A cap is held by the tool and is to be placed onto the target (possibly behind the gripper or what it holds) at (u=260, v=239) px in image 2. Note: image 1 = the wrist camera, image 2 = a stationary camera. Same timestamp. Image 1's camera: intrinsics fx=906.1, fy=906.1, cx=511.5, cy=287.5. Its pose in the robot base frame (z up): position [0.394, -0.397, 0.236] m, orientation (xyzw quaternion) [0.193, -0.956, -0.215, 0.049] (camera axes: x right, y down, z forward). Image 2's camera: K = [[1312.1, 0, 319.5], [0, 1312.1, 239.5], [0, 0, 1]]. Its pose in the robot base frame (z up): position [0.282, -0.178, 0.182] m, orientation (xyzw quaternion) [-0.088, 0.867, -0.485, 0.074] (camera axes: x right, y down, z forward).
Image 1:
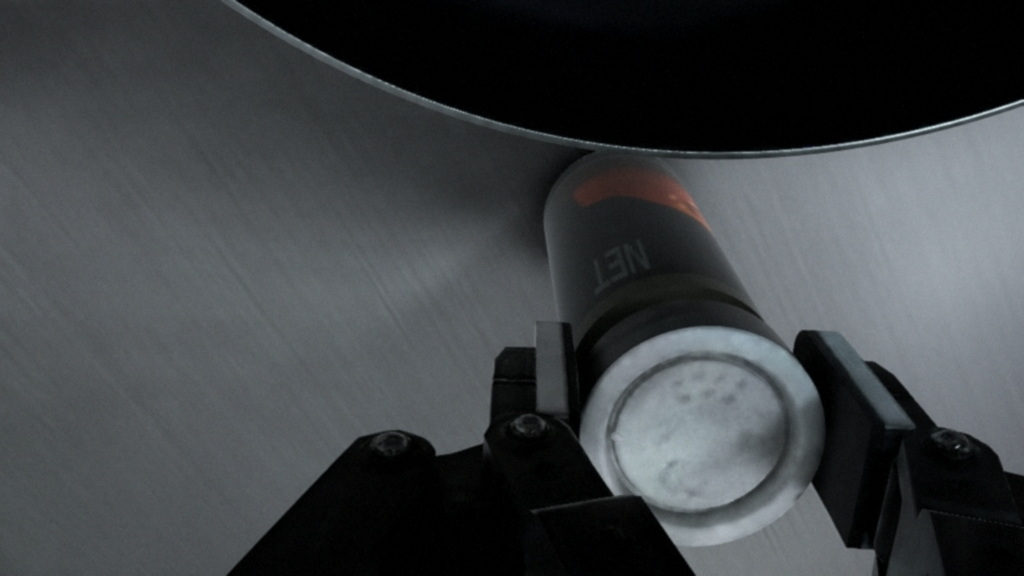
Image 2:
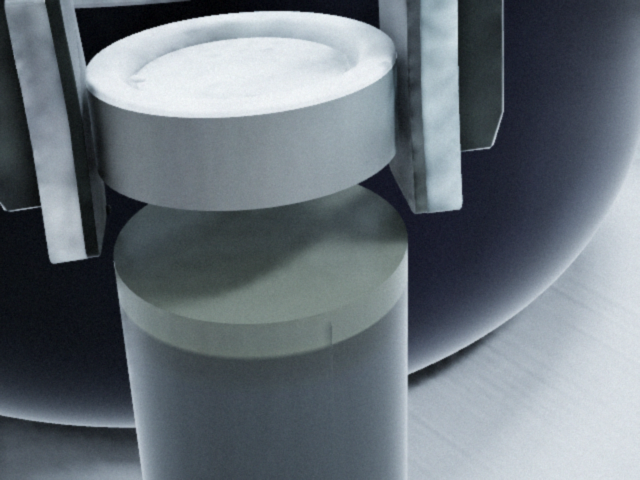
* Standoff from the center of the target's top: 13 mm
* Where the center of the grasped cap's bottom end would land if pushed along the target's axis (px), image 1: (673, 368)
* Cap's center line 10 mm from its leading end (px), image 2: (241, 76)
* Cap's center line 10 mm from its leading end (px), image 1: (697, 434)
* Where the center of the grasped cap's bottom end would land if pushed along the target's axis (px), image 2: (254, 230)
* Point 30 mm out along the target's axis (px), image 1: (706, 479)
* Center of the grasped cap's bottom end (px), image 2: (248, 147)

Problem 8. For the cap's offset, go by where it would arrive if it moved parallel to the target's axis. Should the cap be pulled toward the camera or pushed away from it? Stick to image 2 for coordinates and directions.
pulled

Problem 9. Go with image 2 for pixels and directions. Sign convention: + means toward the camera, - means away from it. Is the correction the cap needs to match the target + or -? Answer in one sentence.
The correction is +.

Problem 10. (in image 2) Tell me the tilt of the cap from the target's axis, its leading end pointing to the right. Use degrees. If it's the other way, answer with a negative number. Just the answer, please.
+1
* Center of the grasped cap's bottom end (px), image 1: (685, 406)
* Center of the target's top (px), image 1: (674, 381)
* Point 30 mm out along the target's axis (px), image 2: (244, 36)
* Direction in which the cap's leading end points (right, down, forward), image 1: [-0.01, -0.34, 0.94]

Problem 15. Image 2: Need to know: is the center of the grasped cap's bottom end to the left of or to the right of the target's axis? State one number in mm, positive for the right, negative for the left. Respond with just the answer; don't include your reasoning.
-1

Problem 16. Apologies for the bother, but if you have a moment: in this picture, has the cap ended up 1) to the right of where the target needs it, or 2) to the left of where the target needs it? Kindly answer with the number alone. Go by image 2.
2

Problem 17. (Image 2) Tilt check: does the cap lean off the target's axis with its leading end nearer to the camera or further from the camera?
Nearer

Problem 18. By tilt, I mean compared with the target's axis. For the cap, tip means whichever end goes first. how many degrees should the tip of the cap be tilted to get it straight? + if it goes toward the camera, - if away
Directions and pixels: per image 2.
-5°
